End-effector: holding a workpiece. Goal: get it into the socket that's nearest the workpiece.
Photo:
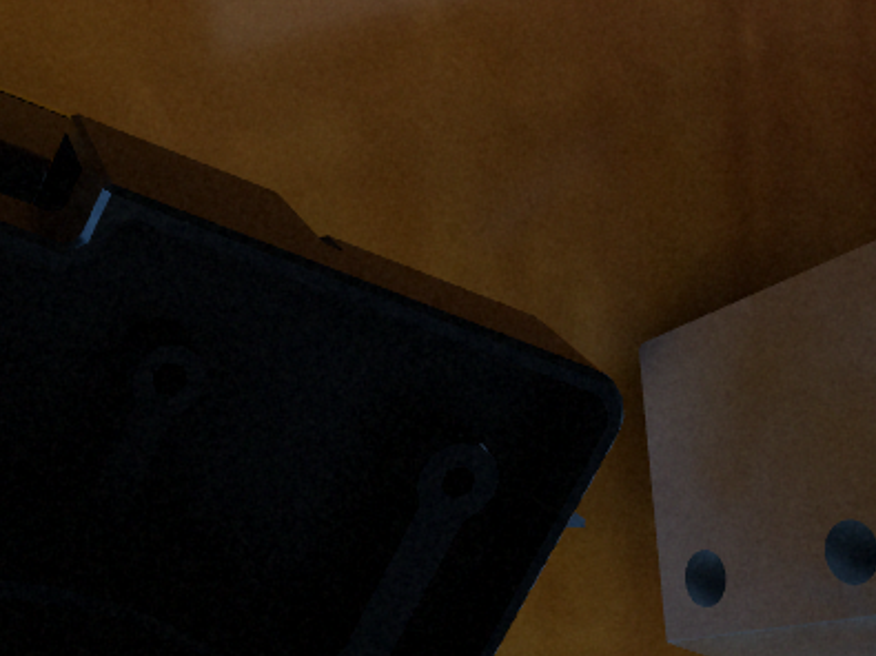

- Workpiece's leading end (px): (582, 524)
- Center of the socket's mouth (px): (705, 578)
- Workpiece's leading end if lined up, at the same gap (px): (575, 532)
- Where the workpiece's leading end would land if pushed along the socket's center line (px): (713, 570)
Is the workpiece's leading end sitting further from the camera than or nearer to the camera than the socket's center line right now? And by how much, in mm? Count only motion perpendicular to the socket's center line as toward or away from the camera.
Nearer, 1.7 mm
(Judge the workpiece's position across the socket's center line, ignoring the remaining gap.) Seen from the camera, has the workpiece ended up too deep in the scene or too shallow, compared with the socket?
Too shallow
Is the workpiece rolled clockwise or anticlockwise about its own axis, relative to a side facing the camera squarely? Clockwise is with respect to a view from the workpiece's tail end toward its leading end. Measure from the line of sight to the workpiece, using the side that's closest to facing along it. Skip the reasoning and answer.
Anticlockwise
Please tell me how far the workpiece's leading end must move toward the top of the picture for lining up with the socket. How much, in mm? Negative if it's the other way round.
-1.8
